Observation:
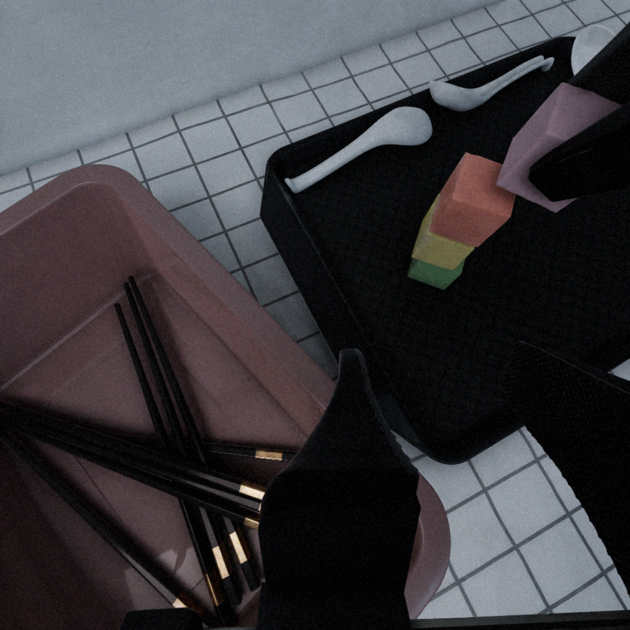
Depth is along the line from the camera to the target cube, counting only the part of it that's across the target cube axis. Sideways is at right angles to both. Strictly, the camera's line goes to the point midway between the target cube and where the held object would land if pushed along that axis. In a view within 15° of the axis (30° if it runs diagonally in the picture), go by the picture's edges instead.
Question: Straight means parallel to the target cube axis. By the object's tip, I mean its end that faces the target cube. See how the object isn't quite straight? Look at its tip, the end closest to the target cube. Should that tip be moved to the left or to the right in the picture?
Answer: Right
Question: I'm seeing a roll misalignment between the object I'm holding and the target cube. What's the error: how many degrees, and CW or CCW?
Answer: 6° CW
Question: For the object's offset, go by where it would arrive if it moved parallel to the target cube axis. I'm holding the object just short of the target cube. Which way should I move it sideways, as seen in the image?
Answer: Left.
